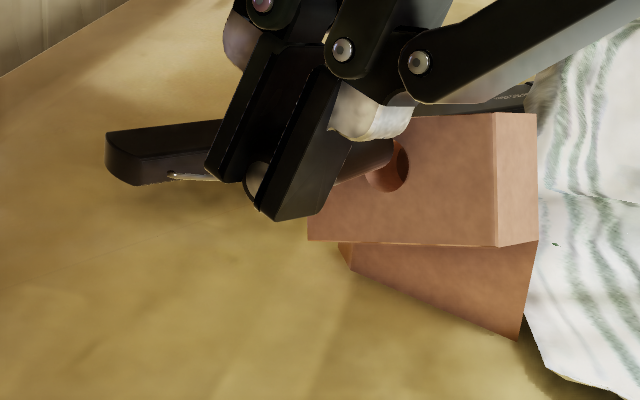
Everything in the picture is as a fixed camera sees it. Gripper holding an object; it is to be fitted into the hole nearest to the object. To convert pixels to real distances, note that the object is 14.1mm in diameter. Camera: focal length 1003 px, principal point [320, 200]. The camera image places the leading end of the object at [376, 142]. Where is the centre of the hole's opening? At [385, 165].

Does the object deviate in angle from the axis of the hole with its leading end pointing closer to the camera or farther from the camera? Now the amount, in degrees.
0°
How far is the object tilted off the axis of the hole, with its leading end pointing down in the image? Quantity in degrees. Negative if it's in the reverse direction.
-10
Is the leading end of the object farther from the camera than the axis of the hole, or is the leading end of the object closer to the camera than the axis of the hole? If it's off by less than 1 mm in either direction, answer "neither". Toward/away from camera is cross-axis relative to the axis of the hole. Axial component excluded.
Farther
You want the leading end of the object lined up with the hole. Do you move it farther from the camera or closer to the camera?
Closer
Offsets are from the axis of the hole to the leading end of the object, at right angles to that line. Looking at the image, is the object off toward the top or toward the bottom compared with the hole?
It's off toward the top of the image.
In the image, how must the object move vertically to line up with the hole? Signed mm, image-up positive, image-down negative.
-6.4 mm
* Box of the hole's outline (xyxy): [363, 138, 408, 192]
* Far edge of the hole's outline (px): [363, 165]
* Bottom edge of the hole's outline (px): [386, 192]
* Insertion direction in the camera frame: [0.61, -0.05, 0.79]
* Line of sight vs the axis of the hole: 34°
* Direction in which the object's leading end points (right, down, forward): [0.59, -0.23, 0.77]
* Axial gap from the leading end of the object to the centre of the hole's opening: 0.8 mm
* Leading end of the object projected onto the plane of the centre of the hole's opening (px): [377, 142]
